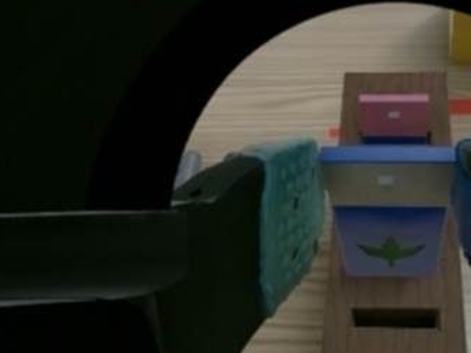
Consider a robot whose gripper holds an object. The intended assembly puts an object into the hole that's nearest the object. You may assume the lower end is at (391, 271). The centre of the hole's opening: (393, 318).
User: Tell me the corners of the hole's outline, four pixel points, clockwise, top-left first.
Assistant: (350, 307), (438, 309), (438, 330), (349, 327)
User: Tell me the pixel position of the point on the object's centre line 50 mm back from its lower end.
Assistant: (389, 205)
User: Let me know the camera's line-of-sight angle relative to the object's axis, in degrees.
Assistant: 16.1°
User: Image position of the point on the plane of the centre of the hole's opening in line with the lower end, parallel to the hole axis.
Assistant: (393, 315)
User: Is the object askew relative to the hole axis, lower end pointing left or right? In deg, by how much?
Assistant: left, 0.3°
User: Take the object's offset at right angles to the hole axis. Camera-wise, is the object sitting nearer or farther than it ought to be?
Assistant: farther
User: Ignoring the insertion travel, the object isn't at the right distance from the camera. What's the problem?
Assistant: It's too far from the camera.
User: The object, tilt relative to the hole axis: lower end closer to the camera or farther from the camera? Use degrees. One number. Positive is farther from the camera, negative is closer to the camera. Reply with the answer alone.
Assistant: 8.3
